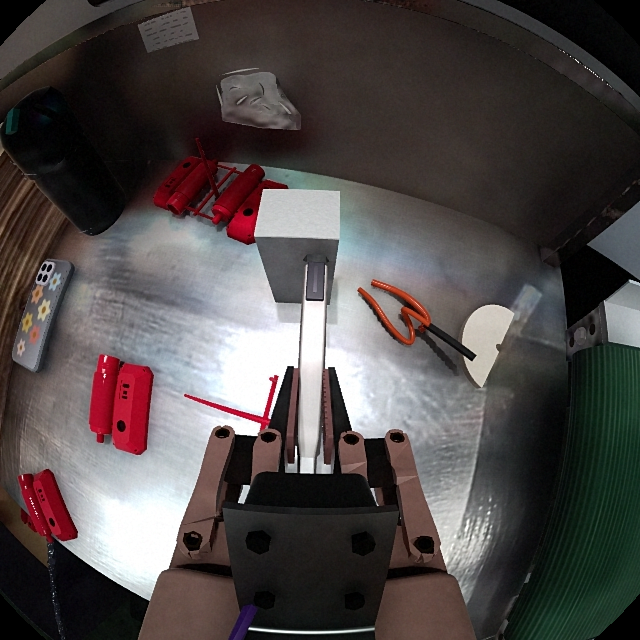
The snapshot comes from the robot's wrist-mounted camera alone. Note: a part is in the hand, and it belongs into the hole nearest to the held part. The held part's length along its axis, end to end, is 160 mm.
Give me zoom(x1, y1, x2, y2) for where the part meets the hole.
zoom(240, 240, 350, 350)
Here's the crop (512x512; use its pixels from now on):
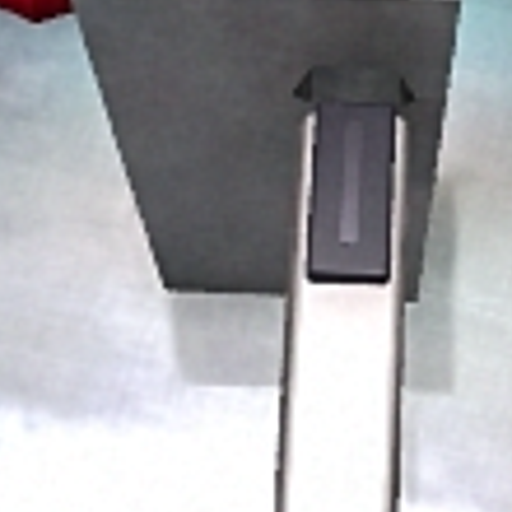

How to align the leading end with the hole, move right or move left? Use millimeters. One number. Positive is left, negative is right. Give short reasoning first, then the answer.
Leading end at (353, 114), hole at (353, 86)
Gap along the axis ≈ 7.0 mm
Pushed straight in, it lands at (356, 74)
Its miss has a component of 1.7 px right
Scale that way ≈ 6.58 px/mm
Offset = 1.7 / 6.58 = 0.3 mm
Answer: 0.3

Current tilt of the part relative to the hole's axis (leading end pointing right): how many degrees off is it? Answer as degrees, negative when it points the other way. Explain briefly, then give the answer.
Leading end at (353, 114)
50 mm back along its center line: (337, 439)
If it were straight, that would be at (336, 440)
The difference has a component of 1.2 px right
At about 7.39 px/mm, that's 1.2 / 7.39 = 0.2 mm
Its back end leans asin(0.2 / 50) = 0° that way
Answer: 0

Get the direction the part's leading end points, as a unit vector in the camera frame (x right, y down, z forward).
[0.04, -0.95, 0.31]

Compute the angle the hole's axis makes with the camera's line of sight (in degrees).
60

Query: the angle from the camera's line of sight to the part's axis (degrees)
61
